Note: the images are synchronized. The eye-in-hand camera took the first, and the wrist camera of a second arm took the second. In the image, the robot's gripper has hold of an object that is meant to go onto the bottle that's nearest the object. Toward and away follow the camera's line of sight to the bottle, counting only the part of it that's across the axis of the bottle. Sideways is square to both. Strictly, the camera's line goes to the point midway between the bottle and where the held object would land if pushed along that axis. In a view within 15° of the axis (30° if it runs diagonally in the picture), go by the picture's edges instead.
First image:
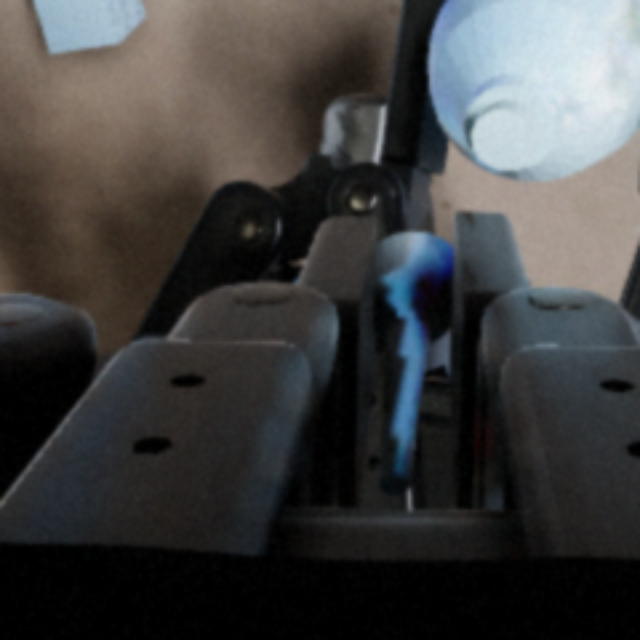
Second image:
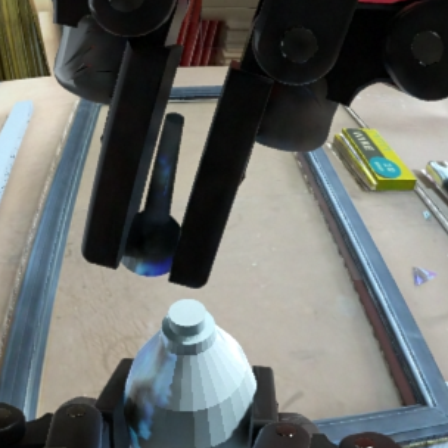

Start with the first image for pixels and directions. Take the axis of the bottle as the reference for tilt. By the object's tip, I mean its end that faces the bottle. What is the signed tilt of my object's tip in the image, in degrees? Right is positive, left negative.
-14°
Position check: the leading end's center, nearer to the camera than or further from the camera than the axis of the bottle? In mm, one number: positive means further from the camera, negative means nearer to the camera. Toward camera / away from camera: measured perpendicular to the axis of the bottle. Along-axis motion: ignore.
9.7
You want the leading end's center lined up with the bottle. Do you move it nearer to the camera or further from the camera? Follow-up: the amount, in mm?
Nearer, 9.7 mm
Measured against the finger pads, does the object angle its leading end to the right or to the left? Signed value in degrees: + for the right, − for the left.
3
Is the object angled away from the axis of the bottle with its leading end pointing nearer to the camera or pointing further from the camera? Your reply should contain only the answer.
Nearer
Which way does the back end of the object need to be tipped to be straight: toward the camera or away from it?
The back end needs to be tipped toward the camera.
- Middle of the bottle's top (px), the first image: (503, 140)
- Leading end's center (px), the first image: (413, 276)
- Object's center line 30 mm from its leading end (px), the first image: (393, 469)
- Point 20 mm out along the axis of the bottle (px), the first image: (470, 203)
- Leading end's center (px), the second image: (150, 250)
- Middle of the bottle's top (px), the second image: (187, 312)
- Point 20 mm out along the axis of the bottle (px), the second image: (185, 246)
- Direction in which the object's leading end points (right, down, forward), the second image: [-0.26, 0.62, 0.74]
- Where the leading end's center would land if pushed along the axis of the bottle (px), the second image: (158, 335)
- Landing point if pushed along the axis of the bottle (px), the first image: (461, 189)
